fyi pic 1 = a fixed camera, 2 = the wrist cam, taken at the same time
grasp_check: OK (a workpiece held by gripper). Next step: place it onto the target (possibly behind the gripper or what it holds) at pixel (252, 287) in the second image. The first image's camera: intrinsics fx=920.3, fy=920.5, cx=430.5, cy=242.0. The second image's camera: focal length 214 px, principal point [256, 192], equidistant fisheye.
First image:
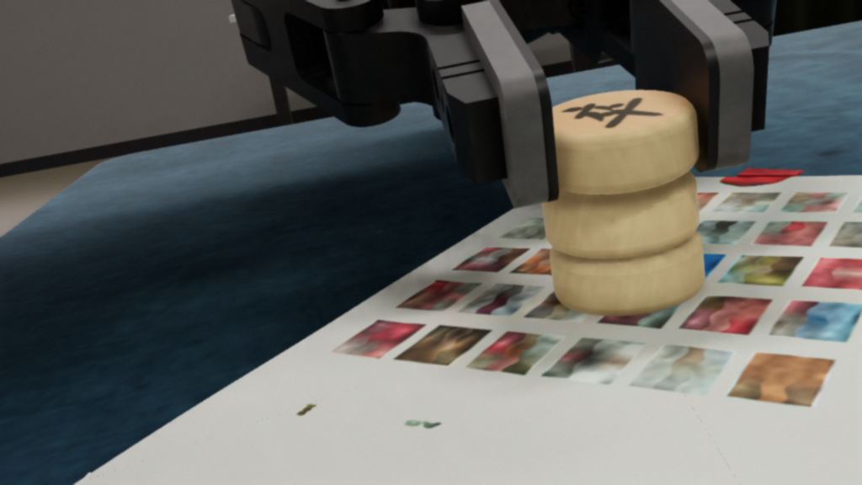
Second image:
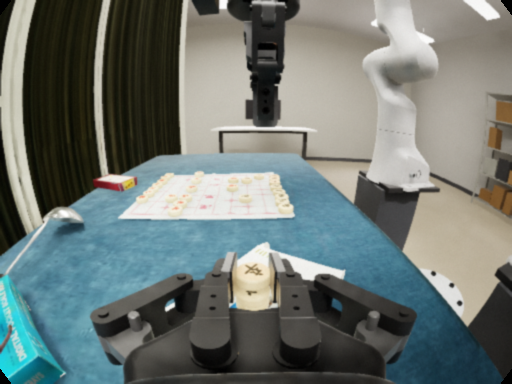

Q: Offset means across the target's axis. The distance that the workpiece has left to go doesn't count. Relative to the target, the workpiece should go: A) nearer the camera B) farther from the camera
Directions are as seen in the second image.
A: A
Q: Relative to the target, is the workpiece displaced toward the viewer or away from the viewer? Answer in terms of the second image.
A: Away from the viewer
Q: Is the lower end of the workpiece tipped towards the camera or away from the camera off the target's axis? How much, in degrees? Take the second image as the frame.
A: 6° towards
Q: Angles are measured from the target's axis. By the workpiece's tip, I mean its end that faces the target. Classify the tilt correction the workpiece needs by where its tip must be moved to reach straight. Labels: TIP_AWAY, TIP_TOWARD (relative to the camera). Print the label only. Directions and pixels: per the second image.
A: TIP_AWAY
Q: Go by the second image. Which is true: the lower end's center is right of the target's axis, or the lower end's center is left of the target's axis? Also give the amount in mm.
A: 0 mm
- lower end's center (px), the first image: [617, 168]
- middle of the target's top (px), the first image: [616, 179]
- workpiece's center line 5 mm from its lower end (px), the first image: [615, 139]
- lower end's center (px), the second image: [252, 281]
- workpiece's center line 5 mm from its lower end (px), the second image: [253, 275]
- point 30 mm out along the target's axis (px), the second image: [252, 255]
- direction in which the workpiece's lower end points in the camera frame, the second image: [-0.01, 0.97, 0.25]
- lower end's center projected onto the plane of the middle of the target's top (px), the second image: [252, 283]
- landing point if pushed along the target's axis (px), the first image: [619, 184]
